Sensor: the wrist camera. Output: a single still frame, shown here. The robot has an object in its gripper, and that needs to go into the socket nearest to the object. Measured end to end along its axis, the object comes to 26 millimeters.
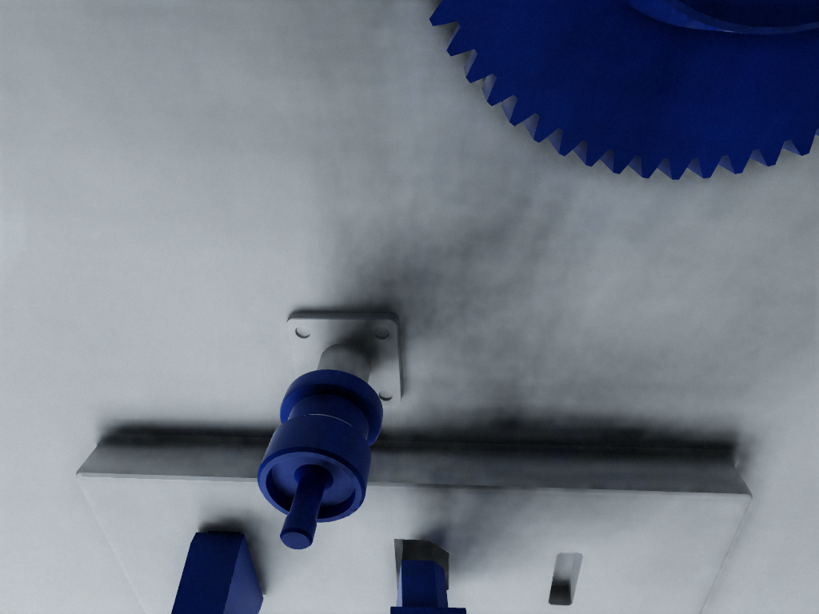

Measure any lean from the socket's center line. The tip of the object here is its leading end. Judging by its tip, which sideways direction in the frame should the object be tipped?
Right
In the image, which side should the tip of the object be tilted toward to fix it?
Right
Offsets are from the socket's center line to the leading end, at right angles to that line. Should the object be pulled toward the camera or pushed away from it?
pulled
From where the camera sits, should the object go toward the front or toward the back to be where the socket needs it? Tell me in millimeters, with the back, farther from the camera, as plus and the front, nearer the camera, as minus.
-0.6 mm
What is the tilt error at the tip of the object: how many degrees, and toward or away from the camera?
5° away from the camera
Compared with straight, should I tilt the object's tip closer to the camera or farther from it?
Closer to the camera.
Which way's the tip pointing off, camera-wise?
Away from the camera.
